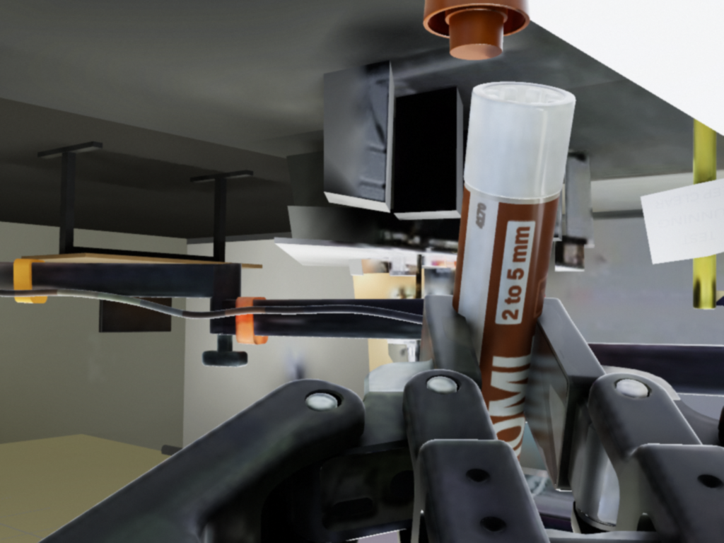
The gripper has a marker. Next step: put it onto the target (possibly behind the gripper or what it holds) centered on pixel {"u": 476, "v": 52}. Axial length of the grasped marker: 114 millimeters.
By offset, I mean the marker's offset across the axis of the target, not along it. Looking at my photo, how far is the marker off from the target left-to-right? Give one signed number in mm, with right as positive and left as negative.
+8 mm
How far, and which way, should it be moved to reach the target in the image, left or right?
8 mm left
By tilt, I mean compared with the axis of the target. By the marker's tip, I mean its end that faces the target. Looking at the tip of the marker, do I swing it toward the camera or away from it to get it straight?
Away
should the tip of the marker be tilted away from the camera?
yes
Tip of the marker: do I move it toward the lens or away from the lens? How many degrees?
Away from the lens, 27.2°
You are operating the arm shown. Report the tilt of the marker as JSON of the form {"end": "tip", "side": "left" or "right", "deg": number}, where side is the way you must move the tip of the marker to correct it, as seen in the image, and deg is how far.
{"end": "tip", "side": "left", "deg": 6.1}
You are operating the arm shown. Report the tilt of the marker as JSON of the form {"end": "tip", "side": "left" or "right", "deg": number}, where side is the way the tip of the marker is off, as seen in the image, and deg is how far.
{"end": "tip", "side": "right", "deg": 6.1}
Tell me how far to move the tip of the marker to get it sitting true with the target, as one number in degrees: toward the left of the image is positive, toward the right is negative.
6.1°
